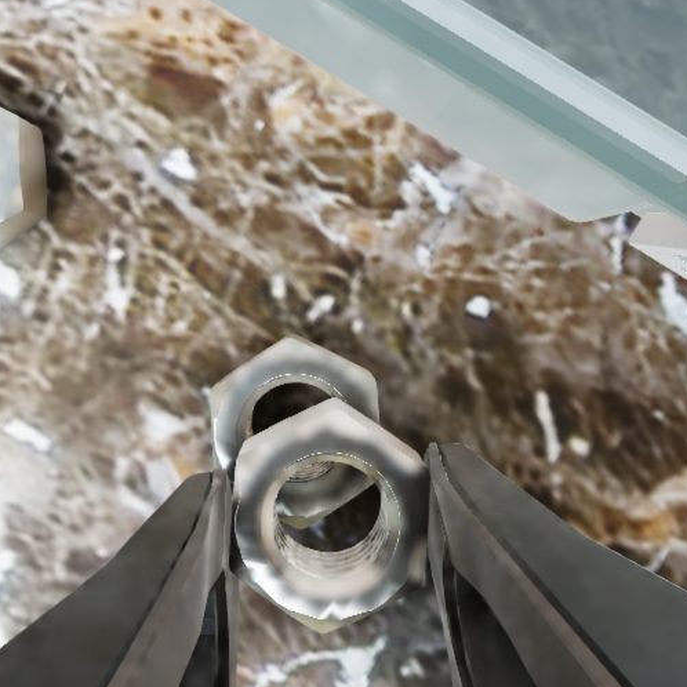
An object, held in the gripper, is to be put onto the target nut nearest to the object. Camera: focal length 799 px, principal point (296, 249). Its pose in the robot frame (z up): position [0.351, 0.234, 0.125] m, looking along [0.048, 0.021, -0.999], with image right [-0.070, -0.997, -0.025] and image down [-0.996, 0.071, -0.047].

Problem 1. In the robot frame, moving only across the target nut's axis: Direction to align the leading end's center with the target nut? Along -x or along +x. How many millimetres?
8.0 mm +x

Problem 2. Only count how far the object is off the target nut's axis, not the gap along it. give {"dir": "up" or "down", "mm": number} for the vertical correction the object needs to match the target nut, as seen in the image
{"dir": "up", "mm": 7.7}

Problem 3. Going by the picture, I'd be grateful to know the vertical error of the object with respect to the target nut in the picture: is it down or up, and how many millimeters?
Down, 7.7 mm

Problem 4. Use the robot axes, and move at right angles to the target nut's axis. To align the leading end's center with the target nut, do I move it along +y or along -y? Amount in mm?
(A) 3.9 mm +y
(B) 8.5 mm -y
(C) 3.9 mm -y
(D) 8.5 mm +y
A

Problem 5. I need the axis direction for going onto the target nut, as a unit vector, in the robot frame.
[0.00, 0.00, -1.00]

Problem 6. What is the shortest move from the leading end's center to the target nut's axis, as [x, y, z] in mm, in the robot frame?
[8.0, 3.9, 0.0]
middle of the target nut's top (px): (295, 434)
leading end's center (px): (327, 496)
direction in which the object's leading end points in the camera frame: [0.02, 0.04, 1.00]

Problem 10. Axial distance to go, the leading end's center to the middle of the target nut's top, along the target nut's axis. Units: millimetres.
Can't tell exactly from nearly end-on: probably 0 to 6 mm. A look from the side would help.
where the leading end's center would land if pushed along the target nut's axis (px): (327, 489)
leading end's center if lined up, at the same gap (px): (294, 438)
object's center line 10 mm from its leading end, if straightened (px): (328, 517)
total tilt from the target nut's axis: 0 degrees
